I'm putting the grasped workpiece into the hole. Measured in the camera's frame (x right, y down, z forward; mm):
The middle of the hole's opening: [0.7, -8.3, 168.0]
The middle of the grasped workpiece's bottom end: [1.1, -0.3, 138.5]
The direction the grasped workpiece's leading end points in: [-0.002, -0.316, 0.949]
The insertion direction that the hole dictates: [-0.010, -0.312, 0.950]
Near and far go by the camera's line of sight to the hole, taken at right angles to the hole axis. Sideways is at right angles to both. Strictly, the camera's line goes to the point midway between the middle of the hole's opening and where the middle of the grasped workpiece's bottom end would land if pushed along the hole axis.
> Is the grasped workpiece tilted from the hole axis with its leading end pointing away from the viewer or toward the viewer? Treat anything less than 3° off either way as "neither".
neither

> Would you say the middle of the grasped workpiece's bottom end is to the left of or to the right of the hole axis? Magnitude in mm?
0 mm

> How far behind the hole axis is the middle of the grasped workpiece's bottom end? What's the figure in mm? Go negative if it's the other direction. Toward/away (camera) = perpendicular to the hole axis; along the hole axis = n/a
-2

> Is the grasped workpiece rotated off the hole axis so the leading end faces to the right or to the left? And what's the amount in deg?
right, 1°
